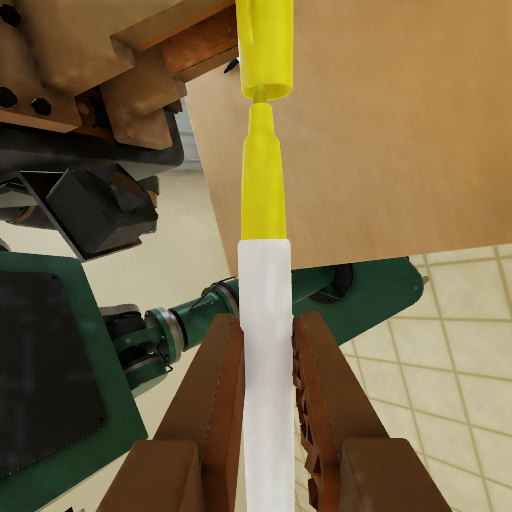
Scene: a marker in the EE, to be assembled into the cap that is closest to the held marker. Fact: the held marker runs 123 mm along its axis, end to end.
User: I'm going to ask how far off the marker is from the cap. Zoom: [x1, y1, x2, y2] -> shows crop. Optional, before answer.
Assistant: [150, 0, 360, 210]
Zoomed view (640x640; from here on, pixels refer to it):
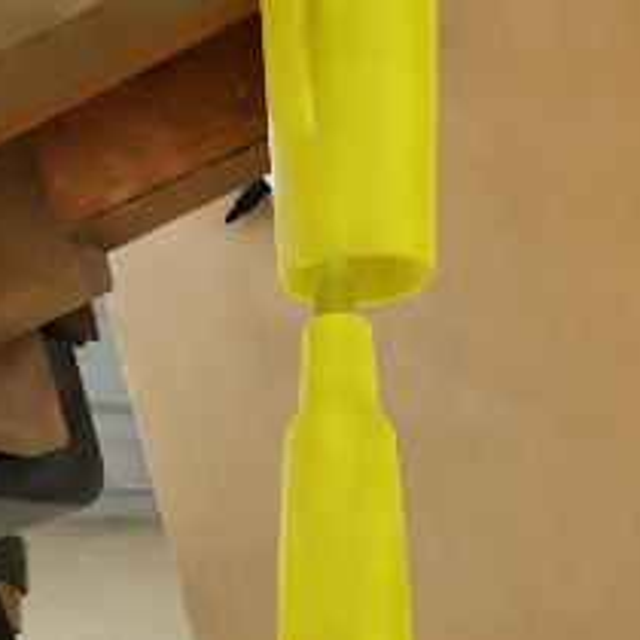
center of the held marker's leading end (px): (334, 251)
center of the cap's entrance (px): (355, 281)
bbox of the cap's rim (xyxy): [288, 255, 424, 303]
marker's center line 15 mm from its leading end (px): (339, 452)
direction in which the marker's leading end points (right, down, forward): [-0.03, -1.00, -0.01]
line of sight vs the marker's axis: 58°
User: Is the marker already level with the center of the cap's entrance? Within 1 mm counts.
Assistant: yes
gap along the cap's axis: 1 mm
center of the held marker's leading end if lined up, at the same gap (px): (356, 290)
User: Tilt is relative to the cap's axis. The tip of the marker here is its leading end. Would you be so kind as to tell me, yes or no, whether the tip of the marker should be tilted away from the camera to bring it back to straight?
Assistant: No
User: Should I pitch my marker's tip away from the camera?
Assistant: No.
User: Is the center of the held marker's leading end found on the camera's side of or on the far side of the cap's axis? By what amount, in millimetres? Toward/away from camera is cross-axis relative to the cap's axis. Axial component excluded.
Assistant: 9 mm to the camera's side
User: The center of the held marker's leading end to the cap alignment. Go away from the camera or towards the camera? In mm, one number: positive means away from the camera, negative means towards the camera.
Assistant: +9
